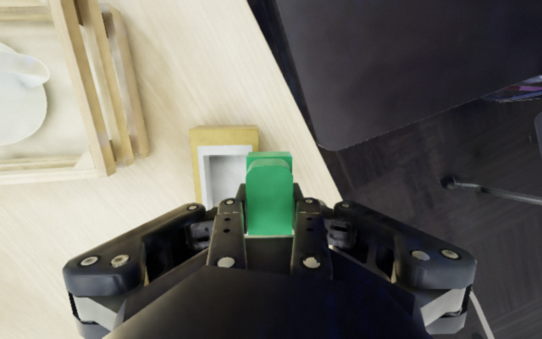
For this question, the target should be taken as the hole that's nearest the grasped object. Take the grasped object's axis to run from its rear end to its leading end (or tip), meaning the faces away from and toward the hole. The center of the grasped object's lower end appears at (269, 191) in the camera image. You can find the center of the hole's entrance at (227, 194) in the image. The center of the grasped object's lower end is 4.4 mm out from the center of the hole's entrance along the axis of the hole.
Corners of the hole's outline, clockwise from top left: (202, 155), (247, 154), (249, 230), (209, 232)
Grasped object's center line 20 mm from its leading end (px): (269, 201)
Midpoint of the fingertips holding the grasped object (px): (269, 194)
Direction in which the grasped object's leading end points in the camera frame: [-0.01, -0.25, 0.97]
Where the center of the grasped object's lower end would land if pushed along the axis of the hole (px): (269, 189)
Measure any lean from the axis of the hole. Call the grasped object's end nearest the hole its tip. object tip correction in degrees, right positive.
-5
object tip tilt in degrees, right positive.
5
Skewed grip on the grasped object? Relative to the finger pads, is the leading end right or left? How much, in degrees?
0°
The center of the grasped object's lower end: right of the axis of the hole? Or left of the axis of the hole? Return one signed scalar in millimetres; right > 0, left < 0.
32.8
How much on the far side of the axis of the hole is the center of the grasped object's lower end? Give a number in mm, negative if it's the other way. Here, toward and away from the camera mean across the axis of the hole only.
-4.6
